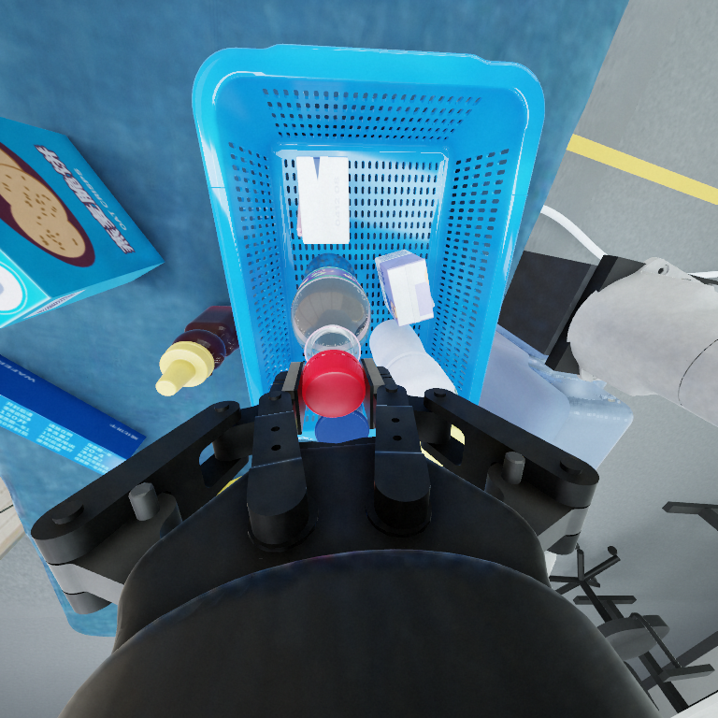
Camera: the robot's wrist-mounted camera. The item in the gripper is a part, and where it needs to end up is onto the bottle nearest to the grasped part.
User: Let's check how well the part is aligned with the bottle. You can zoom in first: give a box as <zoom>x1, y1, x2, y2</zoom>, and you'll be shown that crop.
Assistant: <zoom>280, 320, 380, 420</zoom>
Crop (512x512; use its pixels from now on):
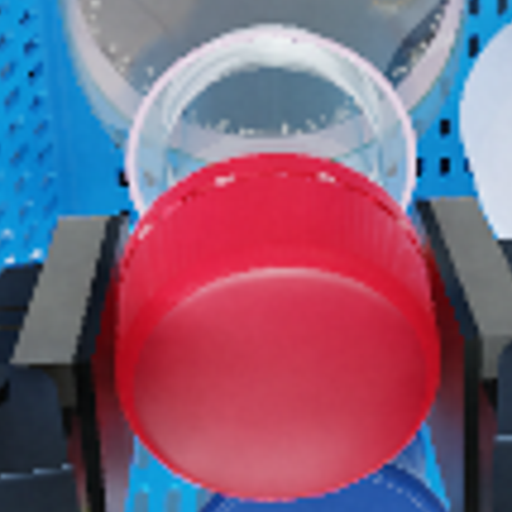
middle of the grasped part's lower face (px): [273, 283]
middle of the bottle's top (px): [276, 236]
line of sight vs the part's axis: 35°
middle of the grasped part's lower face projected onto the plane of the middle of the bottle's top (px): [272, 246]

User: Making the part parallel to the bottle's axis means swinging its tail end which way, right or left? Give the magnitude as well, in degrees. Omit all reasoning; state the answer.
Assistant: 1° left

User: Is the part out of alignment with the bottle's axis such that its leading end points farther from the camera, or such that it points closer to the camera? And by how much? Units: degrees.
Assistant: 5° closer

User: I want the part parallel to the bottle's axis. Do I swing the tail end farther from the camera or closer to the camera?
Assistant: closer
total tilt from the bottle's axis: 5°
